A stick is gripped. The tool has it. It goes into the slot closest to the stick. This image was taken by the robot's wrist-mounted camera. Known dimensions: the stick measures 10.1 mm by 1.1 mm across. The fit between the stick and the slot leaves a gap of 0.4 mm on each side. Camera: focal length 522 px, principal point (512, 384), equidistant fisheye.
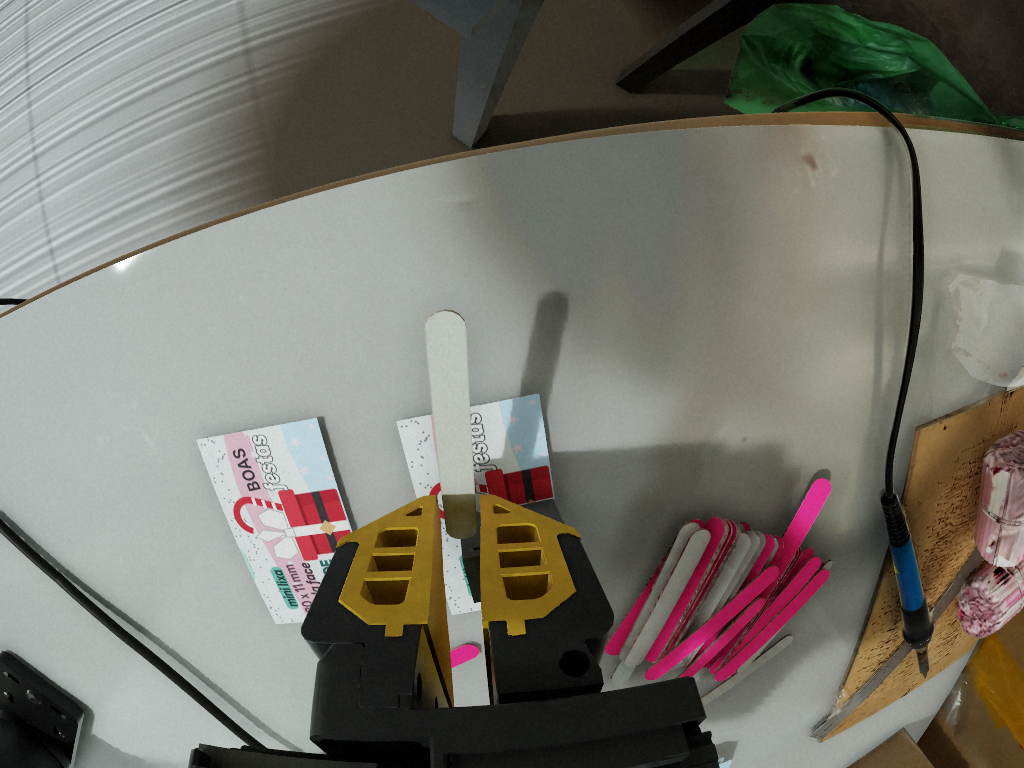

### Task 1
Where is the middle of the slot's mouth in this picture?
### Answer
(489, 546)
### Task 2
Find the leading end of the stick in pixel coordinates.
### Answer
(462, 538)
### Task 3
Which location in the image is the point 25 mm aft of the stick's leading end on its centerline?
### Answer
(457, 484)
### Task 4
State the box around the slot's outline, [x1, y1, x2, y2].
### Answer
[472, 541, 505, 551]
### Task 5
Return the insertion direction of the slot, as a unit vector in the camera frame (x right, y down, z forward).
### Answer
[0.16, 0.94, 0.31]
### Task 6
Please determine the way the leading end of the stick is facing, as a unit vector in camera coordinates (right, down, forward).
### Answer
[0.00, 0.84, 0.55]
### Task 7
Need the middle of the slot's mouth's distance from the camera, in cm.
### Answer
17.7 cm
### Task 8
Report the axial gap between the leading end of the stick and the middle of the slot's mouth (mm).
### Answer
5
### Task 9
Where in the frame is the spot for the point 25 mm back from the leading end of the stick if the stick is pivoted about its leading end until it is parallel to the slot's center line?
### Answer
(446, 472)
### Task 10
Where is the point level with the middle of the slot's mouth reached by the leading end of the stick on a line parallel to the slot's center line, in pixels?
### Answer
(465, 550)
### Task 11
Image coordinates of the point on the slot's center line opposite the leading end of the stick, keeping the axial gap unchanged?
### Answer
(486, 533)
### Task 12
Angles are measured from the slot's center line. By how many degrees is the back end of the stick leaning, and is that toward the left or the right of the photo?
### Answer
6.0°, toward the right.
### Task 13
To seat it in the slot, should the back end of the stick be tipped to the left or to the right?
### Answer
left
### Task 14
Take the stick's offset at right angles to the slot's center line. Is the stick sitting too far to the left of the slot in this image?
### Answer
Yes
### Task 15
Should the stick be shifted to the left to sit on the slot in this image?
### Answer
No
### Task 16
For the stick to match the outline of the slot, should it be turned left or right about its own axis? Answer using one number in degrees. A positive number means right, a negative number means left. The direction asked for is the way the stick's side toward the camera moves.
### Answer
2.1
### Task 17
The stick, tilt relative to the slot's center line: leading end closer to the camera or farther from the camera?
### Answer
farther
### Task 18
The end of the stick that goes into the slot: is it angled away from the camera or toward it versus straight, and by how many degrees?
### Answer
Away from the camera, 16.3°
